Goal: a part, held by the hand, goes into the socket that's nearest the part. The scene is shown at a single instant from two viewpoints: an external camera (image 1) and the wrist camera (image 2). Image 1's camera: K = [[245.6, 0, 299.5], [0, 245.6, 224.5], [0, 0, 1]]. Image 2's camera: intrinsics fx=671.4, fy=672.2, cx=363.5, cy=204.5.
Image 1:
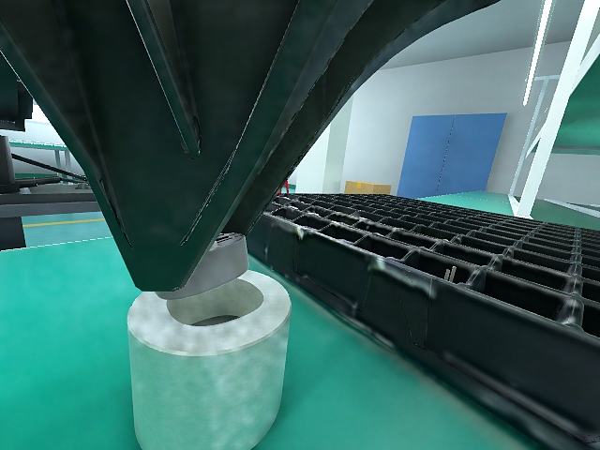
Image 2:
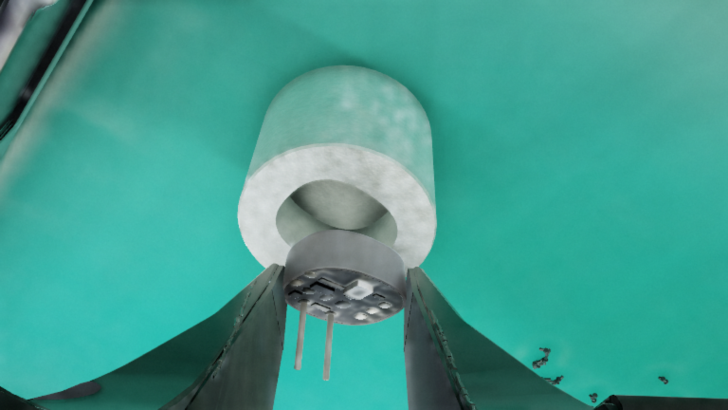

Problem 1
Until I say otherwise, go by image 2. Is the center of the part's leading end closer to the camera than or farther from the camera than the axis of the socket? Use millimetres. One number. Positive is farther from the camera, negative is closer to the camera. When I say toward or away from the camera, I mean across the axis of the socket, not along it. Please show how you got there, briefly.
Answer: Image 2: leading end at (346, 258), socket at (336, 227)
Image 1: leading end at (205, 278), socket at (217, 297)
Let g be the gap along the axis, d the offset away from image 2's camera, and s the offset to the right in image 2
s ≈ 3.0 mm
In image 2 it looks 6.8 mm out along the axis: 0.66 g + 0.75 d - 0.01 s = 6.8
In image 1 it looks -3.8 mm across the axis (right is positive): -0.84 d - 0.54 s = -3.8
Solving: g = 7.4 mm, d = 2.6 mm
So: +2.6
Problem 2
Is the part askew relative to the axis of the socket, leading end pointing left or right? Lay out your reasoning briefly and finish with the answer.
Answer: Leading end at (346, 258)
20 mm back along its center line: (340, 339)
If it were straight, that would be at (339, 325)
The difference has a component of 3.0 px right
At about 4.75 px/mm, that's 3.0 / 4.75 = 0.6 mm
Its rear end leans asin(0.6 / 20) = 2° that way, so its leading end points left
So: left
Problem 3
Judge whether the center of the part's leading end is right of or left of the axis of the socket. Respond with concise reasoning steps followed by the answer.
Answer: Leading end at (346, 258), socket at (336, 227)
Gap along the axis ≈ 7.4 mm
Pushed straight in, it lands at (348, 237)
Its miss has a component of 12.6 px right
Scale that way ≈ 4.2 px/mm
Offset = 12.6 / 4.2 = 3.0 mm
So: right
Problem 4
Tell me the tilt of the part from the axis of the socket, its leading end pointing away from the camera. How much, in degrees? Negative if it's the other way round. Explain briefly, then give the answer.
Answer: If it were straight, the part would be seen about 44° from end-on
It's seen about 60° from end-on
Its rear end leans 60 - 44 = 16° farther from the camera, so its leading end points closer to the camera
So: -16
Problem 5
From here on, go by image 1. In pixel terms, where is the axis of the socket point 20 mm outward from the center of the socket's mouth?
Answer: (219, 237)
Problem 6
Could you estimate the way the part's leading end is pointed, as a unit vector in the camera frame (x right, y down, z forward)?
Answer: [0.17, 0.97, 0.19]
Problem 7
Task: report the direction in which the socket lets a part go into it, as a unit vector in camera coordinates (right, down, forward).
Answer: [-0.11, 0.97, 0.24]
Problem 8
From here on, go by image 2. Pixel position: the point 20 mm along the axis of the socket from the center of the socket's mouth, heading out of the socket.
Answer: (329, 289)
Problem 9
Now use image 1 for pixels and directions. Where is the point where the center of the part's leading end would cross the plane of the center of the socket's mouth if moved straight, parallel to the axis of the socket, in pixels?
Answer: (204, 300)
